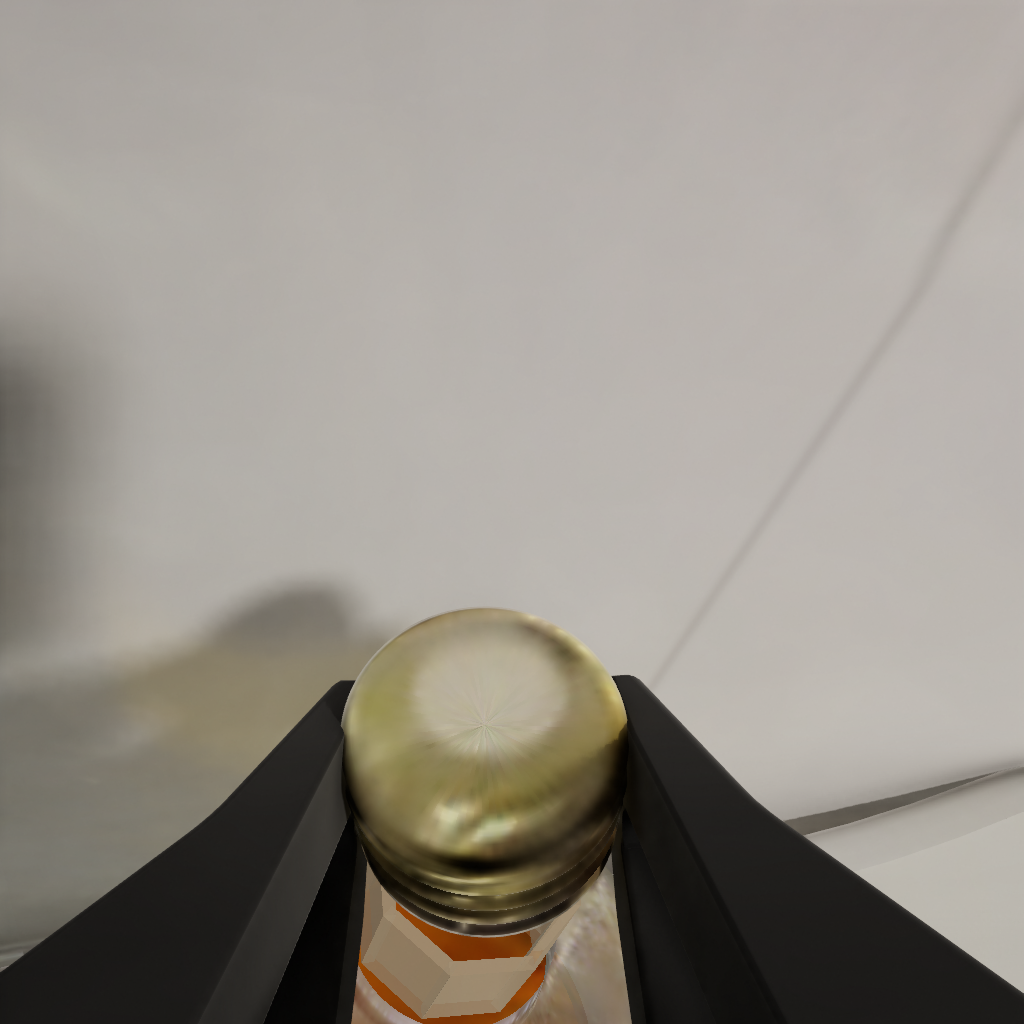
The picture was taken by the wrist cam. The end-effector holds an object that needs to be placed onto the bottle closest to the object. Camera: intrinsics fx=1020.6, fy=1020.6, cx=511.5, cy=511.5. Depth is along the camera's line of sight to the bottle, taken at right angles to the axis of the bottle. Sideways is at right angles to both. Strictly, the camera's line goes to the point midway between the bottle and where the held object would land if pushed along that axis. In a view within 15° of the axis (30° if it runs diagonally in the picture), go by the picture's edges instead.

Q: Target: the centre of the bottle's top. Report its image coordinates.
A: (480, 869)

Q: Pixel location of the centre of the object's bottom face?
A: (488, 800)

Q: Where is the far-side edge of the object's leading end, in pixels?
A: (544, 694)

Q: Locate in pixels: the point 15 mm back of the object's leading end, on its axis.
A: (489, 744)

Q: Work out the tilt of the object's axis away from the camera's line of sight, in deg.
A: 20.6°

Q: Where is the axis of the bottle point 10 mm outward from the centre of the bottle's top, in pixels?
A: (503, 830)

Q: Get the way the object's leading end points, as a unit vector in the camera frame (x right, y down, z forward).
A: [-0.03, 0.59, 0.80]

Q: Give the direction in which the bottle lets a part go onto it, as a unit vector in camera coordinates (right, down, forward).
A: [-0.26, 0.65, 0.71]

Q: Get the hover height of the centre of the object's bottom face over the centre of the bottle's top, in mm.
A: 4.5 mm

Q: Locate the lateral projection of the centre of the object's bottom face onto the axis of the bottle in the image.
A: (490, 852)

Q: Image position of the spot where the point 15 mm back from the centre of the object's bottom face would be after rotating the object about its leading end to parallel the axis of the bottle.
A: (524, 732)

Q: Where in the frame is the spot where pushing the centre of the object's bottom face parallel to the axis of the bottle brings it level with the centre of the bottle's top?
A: (478, 817)

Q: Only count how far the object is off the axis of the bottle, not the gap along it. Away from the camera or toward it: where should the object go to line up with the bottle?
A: Toward it

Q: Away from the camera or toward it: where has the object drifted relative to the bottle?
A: Away from it

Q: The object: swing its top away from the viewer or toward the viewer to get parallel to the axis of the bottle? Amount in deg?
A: Away, 11.4°

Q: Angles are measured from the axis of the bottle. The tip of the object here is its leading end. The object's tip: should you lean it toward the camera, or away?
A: toward

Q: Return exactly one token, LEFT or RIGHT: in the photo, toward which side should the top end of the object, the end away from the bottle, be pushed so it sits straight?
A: RIGHT

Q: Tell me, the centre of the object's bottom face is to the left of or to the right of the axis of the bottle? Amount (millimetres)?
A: Left, 2.9 mm

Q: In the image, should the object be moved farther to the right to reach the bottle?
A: Yes
